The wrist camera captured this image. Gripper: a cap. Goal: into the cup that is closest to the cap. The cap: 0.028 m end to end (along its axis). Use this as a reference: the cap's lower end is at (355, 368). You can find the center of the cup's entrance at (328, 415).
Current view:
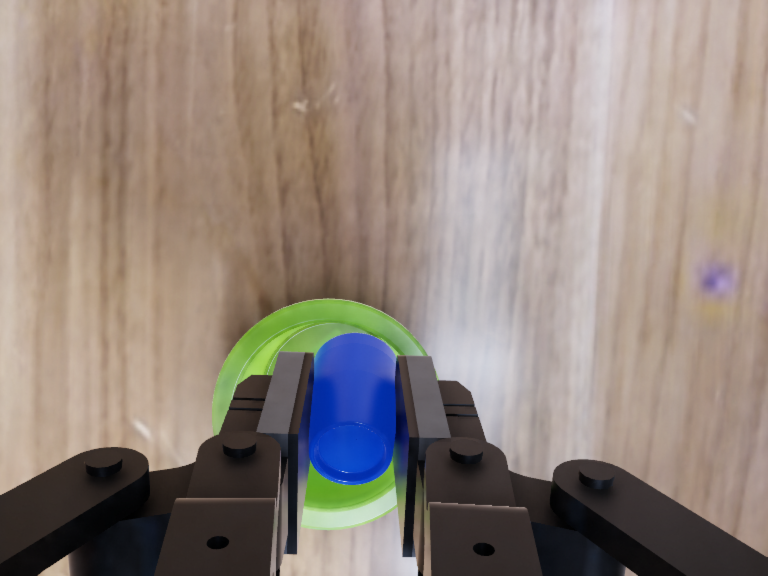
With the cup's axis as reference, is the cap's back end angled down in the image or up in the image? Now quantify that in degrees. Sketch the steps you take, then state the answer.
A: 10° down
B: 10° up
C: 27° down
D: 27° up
Leading end at (355, 368)
20 mm back along its center line: (352, 427)
If it were straight, that would be at (354, 382)
The difference has a component of 47.3 px down in the image
At about 5.16 px/mm, that's 47.3 / 5.16 = 9.2 mm
Its back end leans asin(9.2 / 20) = 27° that way, so its leading end points up in the image
So: C

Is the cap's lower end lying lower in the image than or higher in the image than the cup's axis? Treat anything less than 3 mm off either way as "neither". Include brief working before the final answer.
Leading end at (355, 368), cup at (328, 415)
Gap along the axis ≈ 5.1 mm
Pushed straight in, it lands at (356, 364)
Its miss has a component of 50.9 px up in the image
Scale that way ≈ 4.49 px/mm
Offset = 50.9 / 4.49 = 11.3 mm
So: higher
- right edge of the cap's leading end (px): (398, 368)
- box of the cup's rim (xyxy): [233, 322, 422, 509]
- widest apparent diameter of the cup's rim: 189 px
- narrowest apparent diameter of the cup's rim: 186 px
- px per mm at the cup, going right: 4.5
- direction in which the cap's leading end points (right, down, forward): [0.01, -0.50, 0.87]
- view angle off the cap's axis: 35°
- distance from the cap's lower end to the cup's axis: 12.9 mm
